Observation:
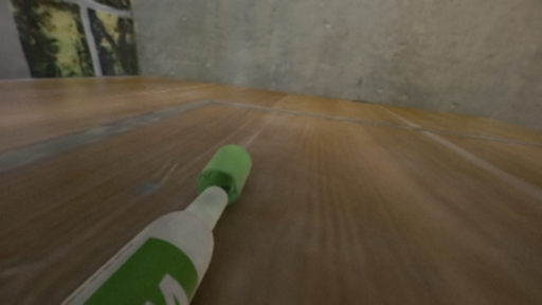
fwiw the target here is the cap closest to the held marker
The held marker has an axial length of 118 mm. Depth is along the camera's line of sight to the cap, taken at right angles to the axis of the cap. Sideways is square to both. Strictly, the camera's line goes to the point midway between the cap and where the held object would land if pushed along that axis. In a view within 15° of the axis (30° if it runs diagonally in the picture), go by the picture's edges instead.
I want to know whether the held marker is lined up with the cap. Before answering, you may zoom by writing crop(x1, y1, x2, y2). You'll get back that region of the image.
crop(150, 120, 290, 260)
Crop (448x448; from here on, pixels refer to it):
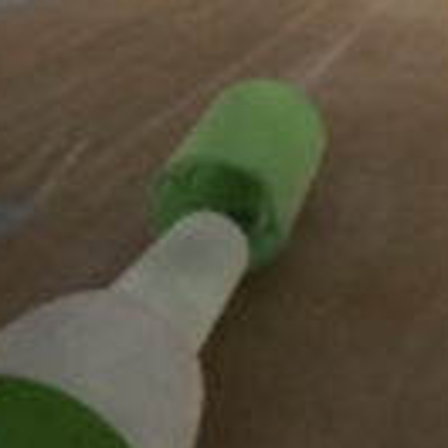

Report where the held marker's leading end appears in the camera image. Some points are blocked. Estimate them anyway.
[243, 215]

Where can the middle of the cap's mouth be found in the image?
[216, 218]

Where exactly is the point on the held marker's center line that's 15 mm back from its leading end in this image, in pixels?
[185, 292]

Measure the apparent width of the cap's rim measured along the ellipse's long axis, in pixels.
123

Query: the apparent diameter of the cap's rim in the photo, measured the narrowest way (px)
104

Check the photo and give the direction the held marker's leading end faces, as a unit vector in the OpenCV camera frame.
[0.16, -0.31, 0.94]

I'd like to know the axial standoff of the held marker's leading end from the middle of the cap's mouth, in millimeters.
2

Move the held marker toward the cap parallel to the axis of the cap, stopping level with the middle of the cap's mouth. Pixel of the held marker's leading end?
[247, 207]

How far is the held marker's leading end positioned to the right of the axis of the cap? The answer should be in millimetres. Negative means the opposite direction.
2

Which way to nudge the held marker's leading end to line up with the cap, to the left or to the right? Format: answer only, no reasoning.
left

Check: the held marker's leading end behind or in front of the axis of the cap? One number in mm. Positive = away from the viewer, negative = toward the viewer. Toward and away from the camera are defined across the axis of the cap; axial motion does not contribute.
-3

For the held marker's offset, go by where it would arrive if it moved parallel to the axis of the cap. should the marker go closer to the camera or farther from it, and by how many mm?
farther from the camera, 3 mm

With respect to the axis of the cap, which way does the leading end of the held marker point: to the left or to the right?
right

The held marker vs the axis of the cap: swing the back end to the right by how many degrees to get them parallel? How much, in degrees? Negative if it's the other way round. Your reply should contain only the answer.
5
